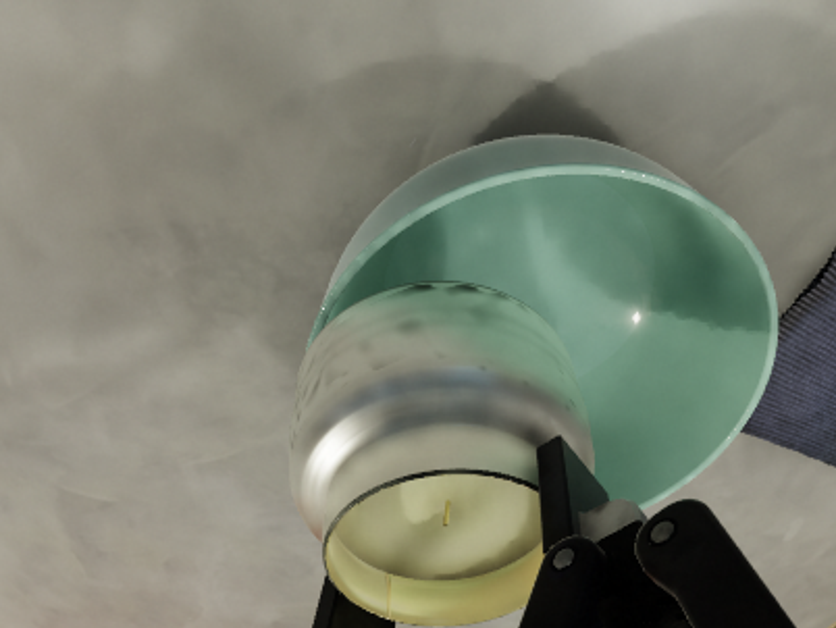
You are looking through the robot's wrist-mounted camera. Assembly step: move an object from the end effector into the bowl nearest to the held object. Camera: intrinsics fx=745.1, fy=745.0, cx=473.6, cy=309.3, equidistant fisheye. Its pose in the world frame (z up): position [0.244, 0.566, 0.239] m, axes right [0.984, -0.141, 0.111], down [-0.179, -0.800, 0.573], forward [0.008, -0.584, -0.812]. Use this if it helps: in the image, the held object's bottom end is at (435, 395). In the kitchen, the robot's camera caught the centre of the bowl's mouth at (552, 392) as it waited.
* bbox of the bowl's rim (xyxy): [313, 174, 771, 537]
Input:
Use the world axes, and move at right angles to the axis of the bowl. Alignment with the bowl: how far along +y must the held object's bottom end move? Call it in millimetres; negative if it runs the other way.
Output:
-11.4
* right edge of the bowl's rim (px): (771, 343)
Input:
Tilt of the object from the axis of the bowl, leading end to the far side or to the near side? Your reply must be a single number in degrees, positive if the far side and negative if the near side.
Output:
2
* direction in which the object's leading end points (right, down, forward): [-0.09, -0.54, 0.83]
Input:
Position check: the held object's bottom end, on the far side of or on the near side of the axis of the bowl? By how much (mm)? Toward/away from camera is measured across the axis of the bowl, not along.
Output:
near side, 12.2 mm
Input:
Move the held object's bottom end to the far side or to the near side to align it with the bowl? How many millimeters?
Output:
far side, 12.2 mm
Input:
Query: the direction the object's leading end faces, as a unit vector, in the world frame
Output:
[0.01, -0.04, -1.00]
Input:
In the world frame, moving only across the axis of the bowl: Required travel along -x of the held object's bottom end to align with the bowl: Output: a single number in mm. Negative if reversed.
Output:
-34.5
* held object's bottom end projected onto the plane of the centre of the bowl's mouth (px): (434, 385)
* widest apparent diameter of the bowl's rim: 466 px
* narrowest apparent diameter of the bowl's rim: 351 px
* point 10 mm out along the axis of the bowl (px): (558, 414)
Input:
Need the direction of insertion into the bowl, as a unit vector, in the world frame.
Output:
[0.00, 0.00, -1.00]
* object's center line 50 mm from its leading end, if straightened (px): (450, 532)
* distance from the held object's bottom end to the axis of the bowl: 36.4 mm
